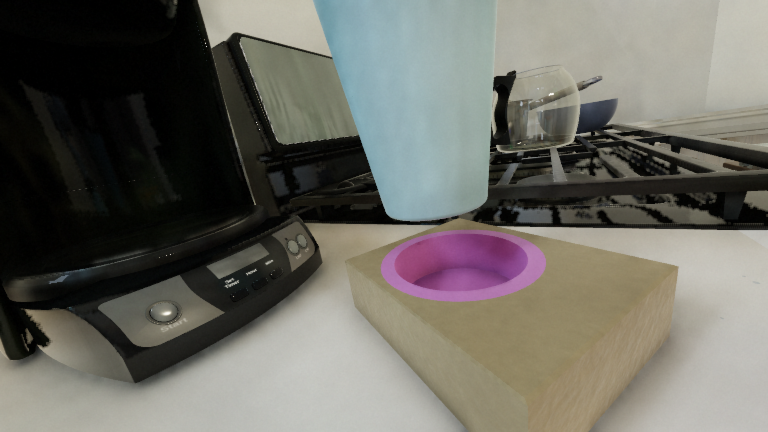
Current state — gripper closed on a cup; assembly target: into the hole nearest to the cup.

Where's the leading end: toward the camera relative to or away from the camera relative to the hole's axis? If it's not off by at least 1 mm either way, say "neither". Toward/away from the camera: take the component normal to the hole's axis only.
away
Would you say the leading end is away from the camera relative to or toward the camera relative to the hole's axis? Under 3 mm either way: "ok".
away
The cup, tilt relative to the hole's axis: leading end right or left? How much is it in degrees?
2° right
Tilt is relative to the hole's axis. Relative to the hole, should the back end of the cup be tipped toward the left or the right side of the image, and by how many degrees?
Toward the right side, 2 degrees
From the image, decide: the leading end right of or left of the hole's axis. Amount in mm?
8.5 mm left
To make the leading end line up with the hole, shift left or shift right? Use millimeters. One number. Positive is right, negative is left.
8.5
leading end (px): (435, 206)
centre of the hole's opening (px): (456, 256)
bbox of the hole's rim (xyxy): [394, 233, 527, 291]
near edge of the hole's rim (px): (462, 291)
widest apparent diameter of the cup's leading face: 101 px
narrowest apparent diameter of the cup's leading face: 26 px
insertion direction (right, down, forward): [0.16, 0.95, 0.26]
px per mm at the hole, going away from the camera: 0.8
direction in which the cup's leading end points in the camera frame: [0.19, 0.95, 0.26]
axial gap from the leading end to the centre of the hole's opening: 25.3 mm
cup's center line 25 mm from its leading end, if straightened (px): (429, 161)
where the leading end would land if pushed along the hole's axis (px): (440, 247)
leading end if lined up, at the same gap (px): (452, 211)
